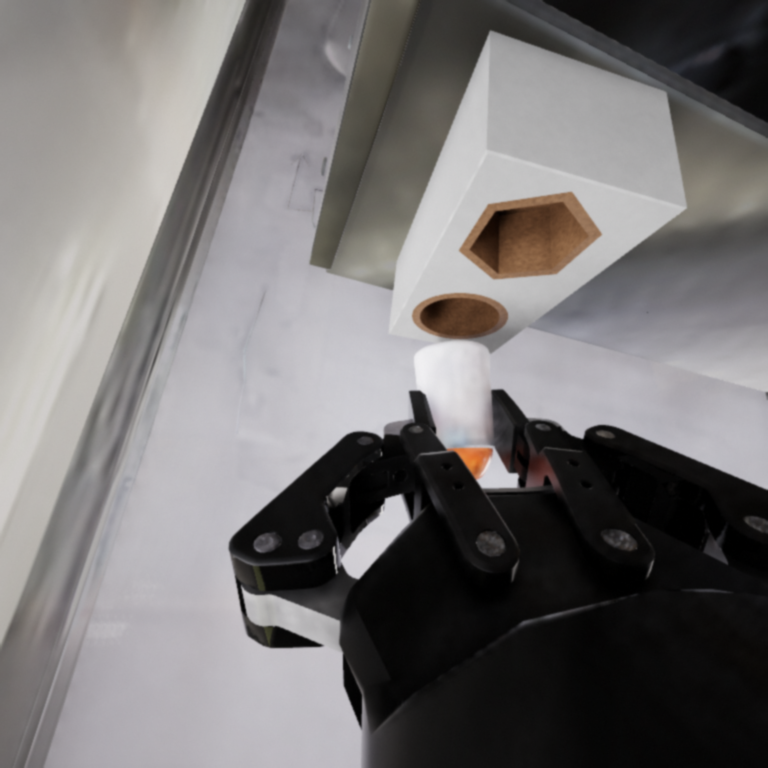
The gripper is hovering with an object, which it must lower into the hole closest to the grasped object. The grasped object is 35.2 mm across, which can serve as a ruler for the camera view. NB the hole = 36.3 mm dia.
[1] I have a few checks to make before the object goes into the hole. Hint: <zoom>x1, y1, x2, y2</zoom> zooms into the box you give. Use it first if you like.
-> <zoom>320, 210, 600, 490</zoom>
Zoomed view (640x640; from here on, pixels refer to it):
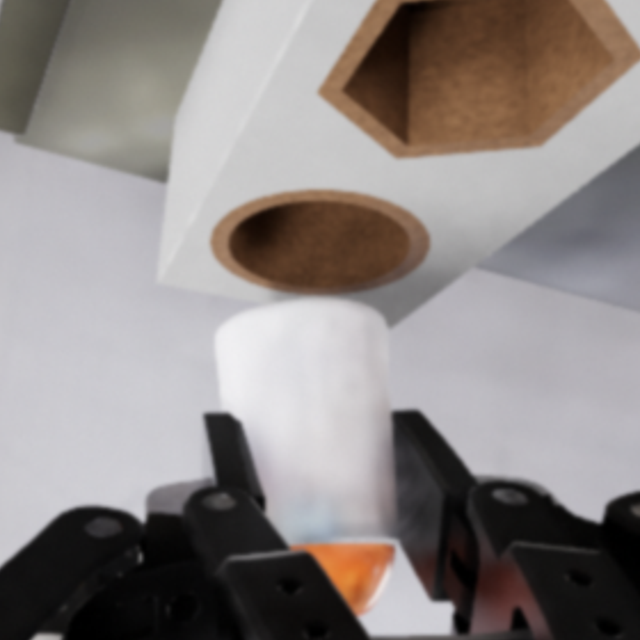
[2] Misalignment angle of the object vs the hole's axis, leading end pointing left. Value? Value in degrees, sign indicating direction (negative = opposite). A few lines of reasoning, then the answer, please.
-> Leading end at x=298, y=325
30 mm back along its center line: x=309, y=467
If it were straight, that would be at x=290, y=464
The difference has a component of 19.1 px right
At about 5.12 px/mm, that's 19.1 / 5.12 = 3.7 mm
Its rear end leans asin(3.7 / 30) = 7° that way, so its leading end points left
Answer: 7
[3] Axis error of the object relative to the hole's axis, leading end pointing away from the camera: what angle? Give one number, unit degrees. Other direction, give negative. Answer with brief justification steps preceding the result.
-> If it were straight, the object would be seen about 66° from end-on
It's seen about 71° from end-on
Its rear end leans 71 - 66 = 5° away from the camera, so its leading end points towards the camera
Answer: -5
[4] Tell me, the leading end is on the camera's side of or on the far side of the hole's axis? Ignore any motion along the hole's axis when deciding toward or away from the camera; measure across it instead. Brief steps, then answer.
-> Leading end at x=298, y=325, hole at x=317, y=248
Gap along the axis ≈ 13.8 mm
Pushed straight in, it lands at x=302, y=265
Its miss has a component of 17.5 px away from the camera
Scale that way ≈ 2.28 px/mm
Offset = 17.5 / 2.28 = 7.7 mm
Answer: far side
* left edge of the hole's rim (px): x=228, y=246
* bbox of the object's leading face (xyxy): [215, 294, 384, 350]
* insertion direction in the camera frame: [0.11, -0.95, 0.31]
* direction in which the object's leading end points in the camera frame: [-0.03, -0.97, 0.25]
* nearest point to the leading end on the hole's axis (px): x=314, y=310
